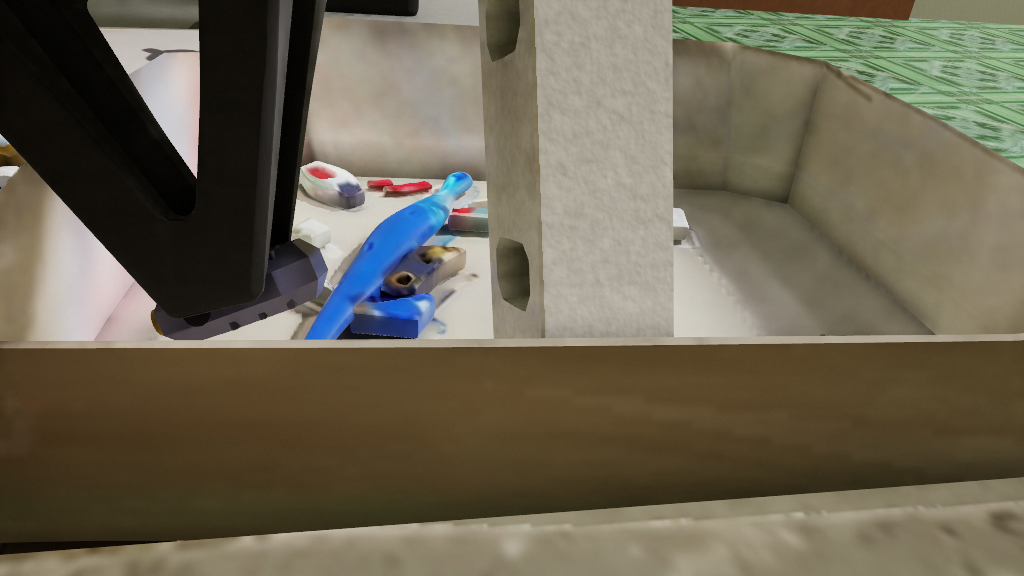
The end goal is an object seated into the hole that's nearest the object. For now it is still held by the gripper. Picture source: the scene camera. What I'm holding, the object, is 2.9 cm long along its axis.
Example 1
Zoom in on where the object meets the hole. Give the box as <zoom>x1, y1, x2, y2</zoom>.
<zoom>100, 0, 670, 570</zoom>
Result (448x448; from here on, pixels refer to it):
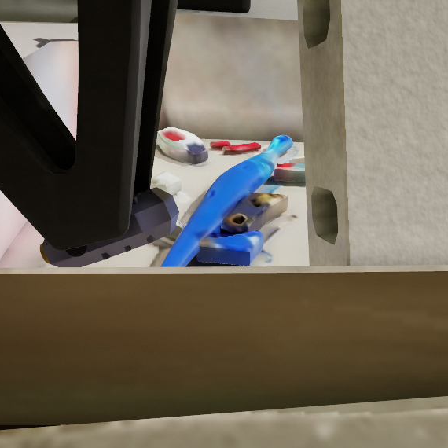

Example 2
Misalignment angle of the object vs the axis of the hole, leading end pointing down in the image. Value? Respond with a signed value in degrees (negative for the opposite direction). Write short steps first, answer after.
Leading end at (172, 207)
20 mm back along its center line: (84, 239)
If it were straight, that would be at (71, 214)
The difference has a component of 25.9 px down in the image
At about 4.78 px/mm, that's 25.9 / 4.78 = 5.4 mm
Its tail end leans asin(5.4 / 20) = 16° that way, so its leading end points up in the image
=> -16

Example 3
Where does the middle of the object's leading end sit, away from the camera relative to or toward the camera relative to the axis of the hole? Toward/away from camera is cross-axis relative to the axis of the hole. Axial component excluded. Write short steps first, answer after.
Leading end at (172, 207), hole at (323, 214)
Gap along the axis ≈ 32.9 mm
Pushed straight in, it lands at (318, 195)
Its miss has a component of 3.4 px away from the camera
Scale that way ≈ 1.24 px/mm
Offset = 3.4 / 1.24 = 2.7 mm
=> away

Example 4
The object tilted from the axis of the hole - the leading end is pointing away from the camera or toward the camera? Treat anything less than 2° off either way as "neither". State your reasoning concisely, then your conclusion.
If it were straight, the object would be seen about 88° from end-on
It's seen about 103° from end-on
Its tail end leans 103 - 88 = 15° away from the camera, so its leading end points toward the camera
=> toward

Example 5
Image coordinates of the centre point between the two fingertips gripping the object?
(105, 235)

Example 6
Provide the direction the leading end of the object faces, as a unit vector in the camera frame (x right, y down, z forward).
[0.94, -0.35, 0.01]

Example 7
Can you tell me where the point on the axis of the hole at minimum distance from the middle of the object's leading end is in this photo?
(174, 227)
